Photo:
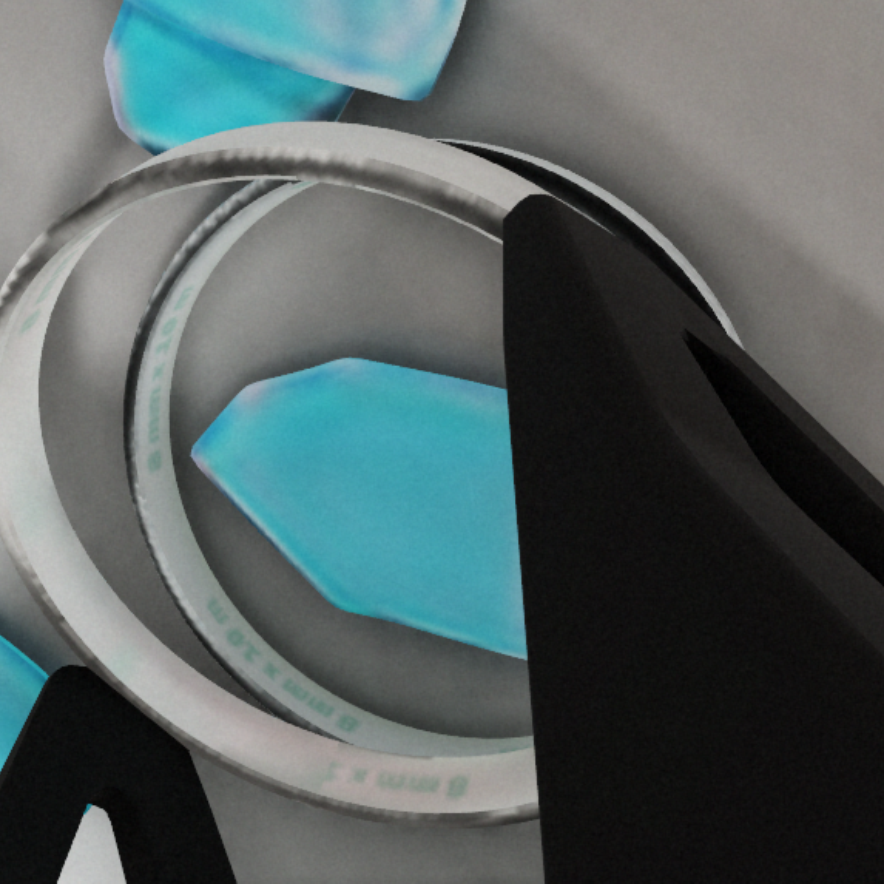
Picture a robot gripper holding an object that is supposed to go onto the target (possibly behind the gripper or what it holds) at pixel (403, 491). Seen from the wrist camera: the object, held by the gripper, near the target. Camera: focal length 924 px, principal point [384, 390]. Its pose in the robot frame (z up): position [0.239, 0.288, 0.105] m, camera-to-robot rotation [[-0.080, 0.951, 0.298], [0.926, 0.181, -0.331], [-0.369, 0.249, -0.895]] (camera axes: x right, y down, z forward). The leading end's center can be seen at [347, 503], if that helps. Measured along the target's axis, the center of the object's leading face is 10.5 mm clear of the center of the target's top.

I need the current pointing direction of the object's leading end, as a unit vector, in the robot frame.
[-0.23, -0.09, -0.97]
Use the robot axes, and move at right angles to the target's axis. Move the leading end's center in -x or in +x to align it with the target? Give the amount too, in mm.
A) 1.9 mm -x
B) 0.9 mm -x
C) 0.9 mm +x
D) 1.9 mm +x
D
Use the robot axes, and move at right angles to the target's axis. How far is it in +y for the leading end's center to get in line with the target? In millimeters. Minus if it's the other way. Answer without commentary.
2.9
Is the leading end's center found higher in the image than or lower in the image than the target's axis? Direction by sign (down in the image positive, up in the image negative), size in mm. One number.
-2.1
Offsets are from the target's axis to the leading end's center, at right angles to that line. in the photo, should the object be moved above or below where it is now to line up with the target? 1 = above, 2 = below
2
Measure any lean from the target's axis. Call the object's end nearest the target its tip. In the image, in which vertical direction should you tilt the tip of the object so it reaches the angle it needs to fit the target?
Down
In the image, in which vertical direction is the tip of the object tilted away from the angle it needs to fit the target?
Up
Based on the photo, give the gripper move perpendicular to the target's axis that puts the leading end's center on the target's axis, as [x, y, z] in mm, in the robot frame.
[1.9, 2.9, 0.0]
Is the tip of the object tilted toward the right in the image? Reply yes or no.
no
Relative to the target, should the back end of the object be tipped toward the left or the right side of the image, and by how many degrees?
Toward the left side, 4 degrees
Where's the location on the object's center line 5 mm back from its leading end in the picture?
[332, 531]
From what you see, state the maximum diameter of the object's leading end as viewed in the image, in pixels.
763 px
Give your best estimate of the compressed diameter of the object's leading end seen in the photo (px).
602 px
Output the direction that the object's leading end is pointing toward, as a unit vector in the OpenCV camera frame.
[0.29, -0.48, 0.83]
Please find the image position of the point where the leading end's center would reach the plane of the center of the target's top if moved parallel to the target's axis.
[383, 472]
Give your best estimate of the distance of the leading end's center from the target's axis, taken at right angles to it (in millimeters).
3.4 mm
